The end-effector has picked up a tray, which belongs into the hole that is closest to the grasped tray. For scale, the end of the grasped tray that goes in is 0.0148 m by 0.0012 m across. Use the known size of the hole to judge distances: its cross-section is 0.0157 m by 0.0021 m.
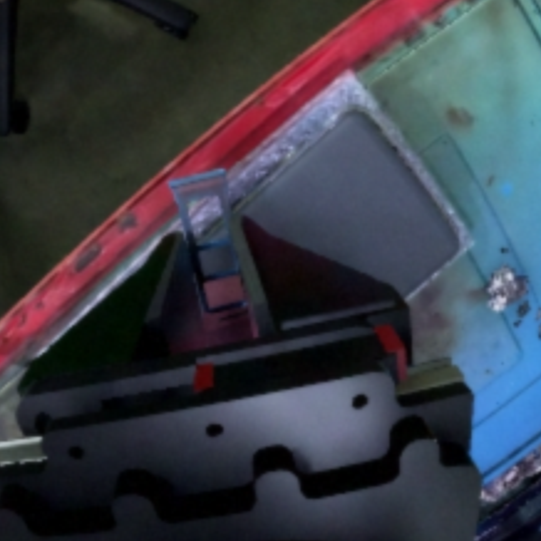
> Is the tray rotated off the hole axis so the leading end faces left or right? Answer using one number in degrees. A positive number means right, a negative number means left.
-6
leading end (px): (228, 309)
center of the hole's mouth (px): (246, 311)
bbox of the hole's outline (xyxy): [221, 302, 272, 321]
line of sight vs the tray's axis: 70 degrees
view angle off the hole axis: 66 degrees
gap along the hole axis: 0.8 mm
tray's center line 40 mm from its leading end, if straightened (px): (184, 187)
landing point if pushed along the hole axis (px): (228, 312)
